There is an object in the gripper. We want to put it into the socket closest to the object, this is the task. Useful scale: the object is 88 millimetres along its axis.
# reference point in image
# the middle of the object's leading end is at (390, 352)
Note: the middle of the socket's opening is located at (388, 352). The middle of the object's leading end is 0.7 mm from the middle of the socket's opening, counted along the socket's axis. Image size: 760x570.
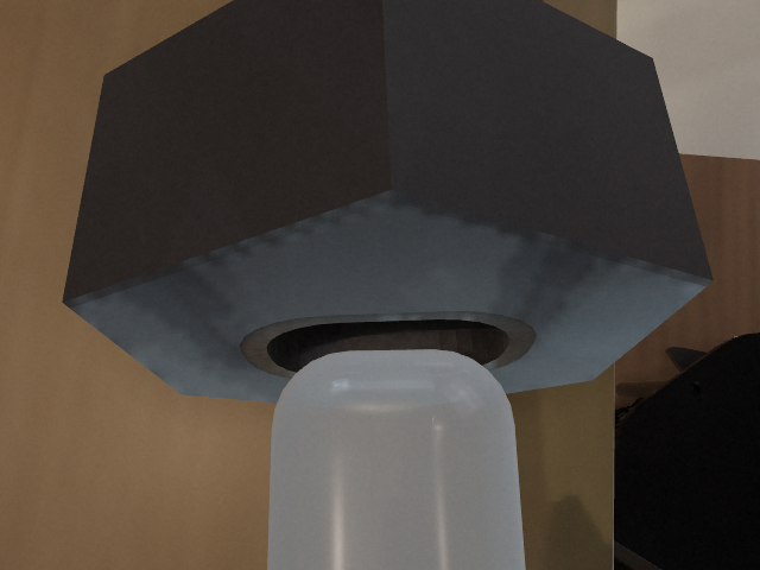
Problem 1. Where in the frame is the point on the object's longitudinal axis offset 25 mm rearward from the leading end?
(395, 532)
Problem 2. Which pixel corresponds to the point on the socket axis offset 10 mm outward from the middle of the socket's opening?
(390, 418)
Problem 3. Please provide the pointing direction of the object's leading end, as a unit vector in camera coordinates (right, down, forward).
[-0.02, -0.96, 0.27]
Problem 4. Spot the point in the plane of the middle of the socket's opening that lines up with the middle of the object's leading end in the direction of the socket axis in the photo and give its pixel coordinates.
(390, 348)
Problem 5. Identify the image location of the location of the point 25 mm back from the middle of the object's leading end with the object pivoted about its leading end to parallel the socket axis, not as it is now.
(398, 534)
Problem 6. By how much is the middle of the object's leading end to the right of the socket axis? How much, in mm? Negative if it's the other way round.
0.4
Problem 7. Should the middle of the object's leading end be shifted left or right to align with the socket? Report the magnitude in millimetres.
left, 0.4 mm
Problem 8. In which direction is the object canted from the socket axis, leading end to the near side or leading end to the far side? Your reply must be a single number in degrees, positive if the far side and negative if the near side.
-7.8
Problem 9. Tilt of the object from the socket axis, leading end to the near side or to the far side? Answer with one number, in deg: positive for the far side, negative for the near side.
-7.8
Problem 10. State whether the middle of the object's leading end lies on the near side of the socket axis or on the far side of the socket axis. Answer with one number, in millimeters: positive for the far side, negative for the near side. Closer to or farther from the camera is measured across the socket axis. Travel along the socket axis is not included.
-2.0
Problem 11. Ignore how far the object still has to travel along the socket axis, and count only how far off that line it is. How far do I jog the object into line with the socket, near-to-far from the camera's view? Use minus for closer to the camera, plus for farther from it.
+2.0 mm
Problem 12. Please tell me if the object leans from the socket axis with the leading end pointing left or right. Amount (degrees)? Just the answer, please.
right, 1.1°
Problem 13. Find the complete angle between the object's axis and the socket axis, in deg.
7.8°
